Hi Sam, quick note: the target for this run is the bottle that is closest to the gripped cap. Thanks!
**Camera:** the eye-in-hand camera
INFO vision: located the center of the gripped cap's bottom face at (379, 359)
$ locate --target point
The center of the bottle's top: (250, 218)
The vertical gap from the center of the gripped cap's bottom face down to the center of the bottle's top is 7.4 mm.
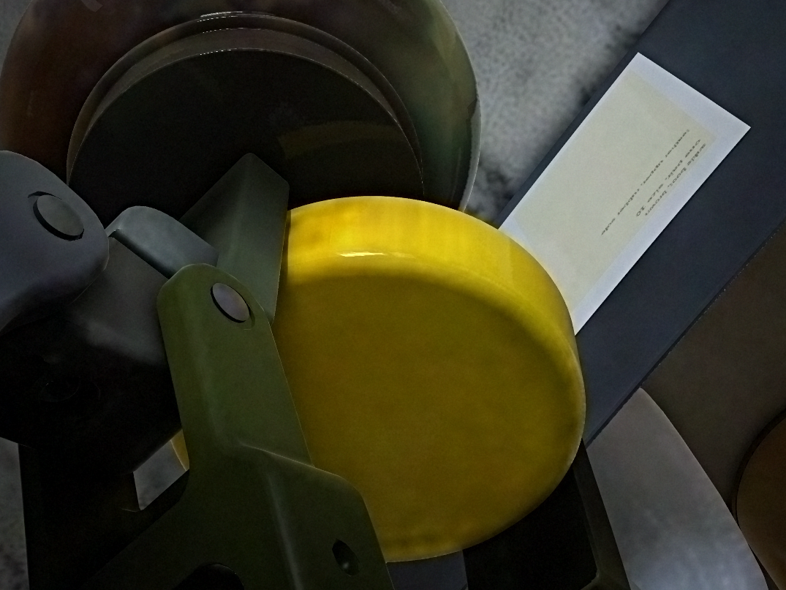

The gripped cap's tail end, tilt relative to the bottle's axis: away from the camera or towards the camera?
Away

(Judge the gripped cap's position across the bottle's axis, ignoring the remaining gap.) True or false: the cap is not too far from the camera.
False

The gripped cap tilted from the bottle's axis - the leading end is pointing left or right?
Right

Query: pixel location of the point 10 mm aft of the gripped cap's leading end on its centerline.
(376, 406)

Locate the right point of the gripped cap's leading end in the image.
(575, 349)

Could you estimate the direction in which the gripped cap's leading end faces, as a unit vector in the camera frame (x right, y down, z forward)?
[-0.01, -0.56, 0.83]

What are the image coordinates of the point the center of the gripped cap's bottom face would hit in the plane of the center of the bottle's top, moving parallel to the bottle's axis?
(373, 335)

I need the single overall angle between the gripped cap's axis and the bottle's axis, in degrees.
13.1
